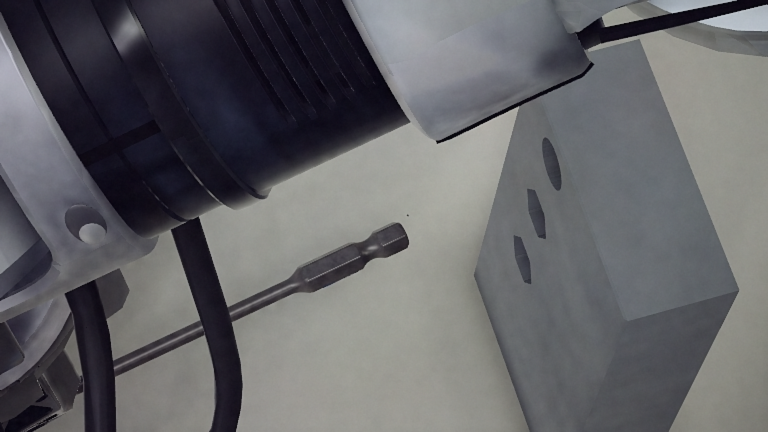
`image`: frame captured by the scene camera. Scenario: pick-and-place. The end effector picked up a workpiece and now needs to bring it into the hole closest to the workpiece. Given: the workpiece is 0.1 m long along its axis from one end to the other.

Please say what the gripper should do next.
Tilt the workpiece's rear end 10 degrees up in the image, pivoting on its leading end. Move the workpiece 3.5 mm down in the image and 3.6 mm towards the camera. Then guide it straight in.
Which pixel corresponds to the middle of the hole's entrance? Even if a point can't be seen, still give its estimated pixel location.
(536, 213)
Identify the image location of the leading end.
(403, 233)
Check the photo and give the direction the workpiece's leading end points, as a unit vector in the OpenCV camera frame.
[0.89, -0.41, 0.21]
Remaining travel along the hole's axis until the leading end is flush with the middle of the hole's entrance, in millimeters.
30.2 mm
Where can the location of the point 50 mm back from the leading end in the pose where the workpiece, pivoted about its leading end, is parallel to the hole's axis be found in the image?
(191, 289)
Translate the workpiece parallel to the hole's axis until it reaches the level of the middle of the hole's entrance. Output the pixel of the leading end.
(528, 200)
